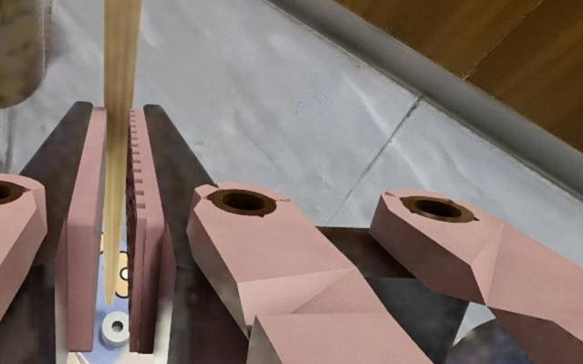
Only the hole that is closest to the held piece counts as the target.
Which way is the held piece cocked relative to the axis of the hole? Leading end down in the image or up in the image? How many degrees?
Down, 2.3 deg

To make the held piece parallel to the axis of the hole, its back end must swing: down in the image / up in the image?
Down

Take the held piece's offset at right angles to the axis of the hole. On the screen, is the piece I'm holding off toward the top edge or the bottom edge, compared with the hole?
top

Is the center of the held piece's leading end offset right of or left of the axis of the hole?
Left

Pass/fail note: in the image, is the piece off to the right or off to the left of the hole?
Off to the left

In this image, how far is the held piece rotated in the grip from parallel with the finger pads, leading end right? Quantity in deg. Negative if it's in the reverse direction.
-0.2
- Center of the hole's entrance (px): (117, 326)
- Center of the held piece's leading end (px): (109, 302)
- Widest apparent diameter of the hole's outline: 12 px
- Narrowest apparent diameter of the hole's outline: 11 px
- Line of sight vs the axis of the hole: 12.2 deg

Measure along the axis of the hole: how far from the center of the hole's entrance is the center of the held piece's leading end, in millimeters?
Unclear from nearly end-on: about 0 to 11 mm. A look from the side would help.
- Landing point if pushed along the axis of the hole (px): (108, 305)
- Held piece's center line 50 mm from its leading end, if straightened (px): (111, 267)
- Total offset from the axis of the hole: 11.0 mm
